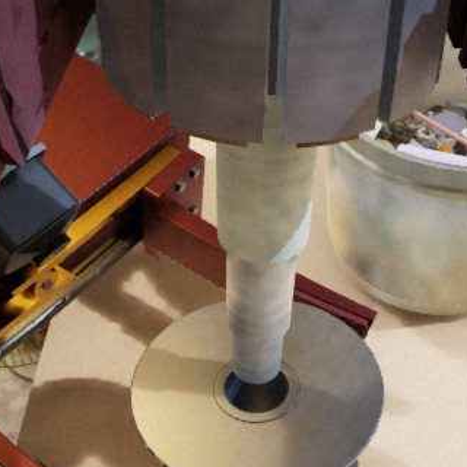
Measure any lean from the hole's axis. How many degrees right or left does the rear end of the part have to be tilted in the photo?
4° left.

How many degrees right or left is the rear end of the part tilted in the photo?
4° right.

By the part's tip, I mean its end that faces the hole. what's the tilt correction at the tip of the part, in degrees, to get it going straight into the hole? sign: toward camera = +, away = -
-3°

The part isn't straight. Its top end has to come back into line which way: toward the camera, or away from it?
toward

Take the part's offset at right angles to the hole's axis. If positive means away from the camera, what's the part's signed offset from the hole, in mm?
+2 mm
